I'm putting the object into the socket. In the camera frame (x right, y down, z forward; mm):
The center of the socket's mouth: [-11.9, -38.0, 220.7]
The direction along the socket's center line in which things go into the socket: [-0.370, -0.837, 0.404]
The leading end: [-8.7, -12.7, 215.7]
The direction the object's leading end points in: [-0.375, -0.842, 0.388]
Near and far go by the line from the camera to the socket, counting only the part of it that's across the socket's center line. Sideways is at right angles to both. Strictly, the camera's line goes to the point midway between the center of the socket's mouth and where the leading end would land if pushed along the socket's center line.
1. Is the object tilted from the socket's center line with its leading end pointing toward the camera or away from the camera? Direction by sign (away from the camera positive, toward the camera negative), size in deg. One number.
-1

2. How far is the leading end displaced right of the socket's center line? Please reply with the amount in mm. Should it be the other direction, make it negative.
-7.3

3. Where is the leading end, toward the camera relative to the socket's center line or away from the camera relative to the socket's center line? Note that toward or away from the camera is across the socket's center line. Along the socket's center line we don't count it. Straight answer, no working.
away
